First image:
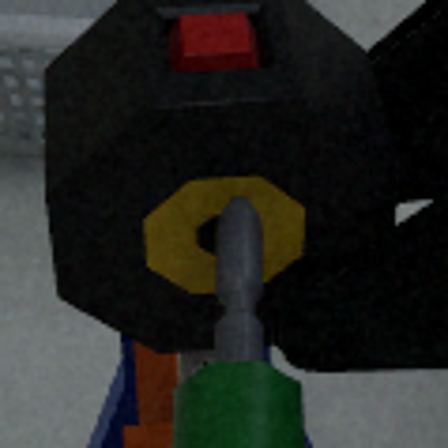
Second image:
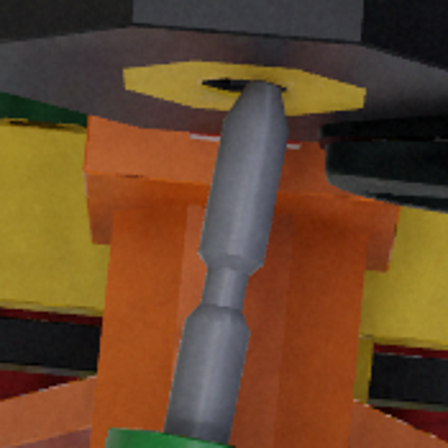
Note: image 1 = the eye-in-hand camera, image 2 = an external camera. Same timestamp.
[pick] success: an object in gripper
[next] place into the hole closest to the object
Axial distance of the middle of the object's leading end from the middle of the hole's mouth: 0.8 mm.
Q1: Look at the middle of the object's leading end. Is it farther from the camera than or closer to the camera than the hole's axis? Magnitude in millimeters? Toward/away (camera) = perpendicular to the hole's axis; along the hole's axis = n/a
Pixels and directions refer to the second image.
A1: closer, 7.0 mm
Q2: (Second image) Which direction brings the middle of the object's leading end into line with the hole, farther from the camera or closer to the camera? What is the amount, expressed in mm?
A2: farther, 7.0 mm
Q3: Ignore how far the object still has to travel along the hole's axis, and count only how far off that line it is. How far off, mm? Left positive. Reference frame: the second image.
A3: -1.8 mm
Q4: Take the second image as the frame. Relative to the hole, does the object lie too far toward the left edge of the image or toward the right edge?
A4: It lies too far toward the right edge.
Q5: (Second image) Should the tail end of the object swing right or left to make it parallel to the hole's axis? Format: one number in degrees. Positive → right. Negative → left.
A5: 6.7
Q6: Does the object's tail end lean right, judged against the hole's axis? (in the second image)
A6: no
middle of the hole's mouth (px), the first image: (225, 236)
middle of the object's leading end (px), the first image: (239, 202)
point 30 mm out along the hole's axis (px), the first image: (251, 405)
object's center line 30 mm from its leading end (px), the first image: (239, 378)
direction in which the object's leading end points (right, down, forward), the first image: [-0.02, -0.76, 0.65]
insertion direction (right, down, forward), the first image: [-0.14, -0.74, 0.65]
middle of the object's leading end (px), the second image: (264, 82)
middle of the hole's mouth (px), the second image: (244, 87)
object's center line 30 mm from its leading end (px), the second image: (201, 409)
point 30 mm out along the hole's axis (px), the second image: (220, 413)
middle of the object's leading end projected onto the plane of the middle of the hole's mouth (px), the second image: (265, 74)
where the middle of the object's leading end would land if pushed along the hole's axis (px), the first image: (238, 198)
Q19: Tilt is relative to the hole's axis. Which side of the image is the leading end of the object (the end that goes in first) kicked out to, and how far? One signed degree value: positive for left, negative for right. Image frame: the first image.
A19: -6.8°
